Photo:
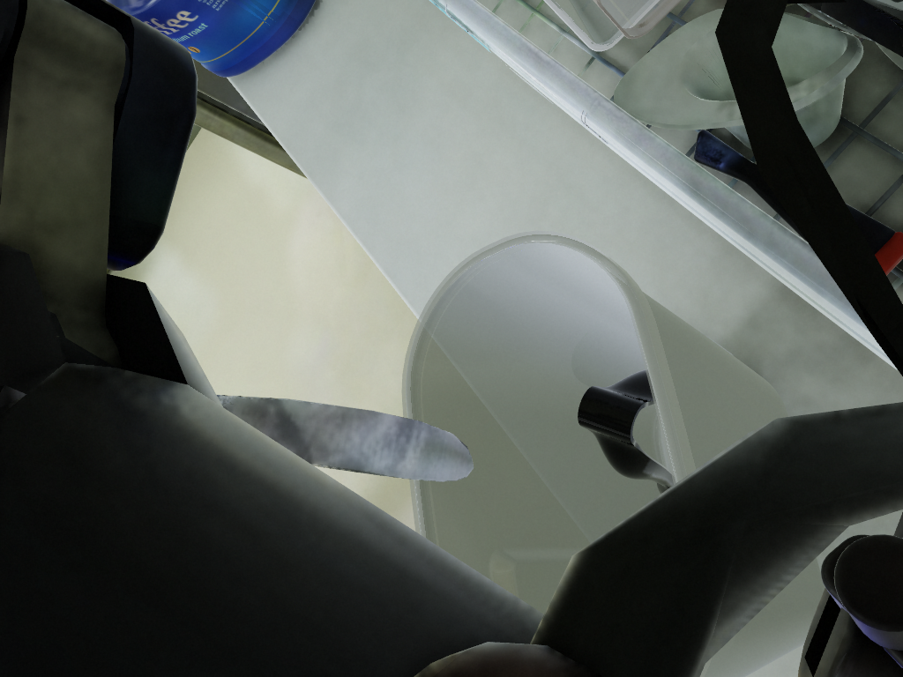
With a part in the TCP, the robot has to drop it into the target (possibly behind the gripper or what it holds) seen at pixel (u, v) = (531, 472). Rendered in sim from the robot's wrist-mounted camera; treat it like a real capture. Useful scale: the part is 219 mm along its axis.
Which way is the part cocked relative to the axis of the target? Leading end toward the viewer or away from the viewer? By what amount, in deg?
5 deg toward
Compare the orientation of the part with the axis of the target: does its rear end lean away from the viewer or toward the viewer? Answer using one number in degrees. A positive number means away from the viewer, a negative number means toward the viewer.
5
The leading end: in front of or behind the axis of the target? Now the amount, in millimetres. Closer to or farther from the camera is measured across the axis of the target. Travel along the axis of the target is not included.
22.2 mm behind
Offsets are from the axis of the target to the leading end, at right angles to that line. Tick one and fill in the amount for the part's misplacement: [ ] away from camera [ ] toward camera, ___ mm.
Away from camera, 22.2 mm
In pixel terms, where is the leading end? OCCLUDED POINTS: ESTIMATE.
(472, 466)
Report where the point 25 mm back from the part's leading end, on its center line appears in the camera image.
(421, 459)
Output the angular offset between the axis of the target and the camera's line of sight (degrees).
32
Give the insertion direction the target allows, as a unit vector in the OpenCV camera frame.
[0.60, 0.21, 0.77]
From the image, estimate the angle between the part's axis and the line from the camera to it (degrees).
41
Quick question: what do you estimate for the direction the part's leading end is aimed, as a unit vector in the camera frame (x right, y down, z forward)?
[0.66, 0.21, 0.72]
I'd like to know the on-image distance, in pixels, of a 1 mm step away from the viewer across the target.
2.6
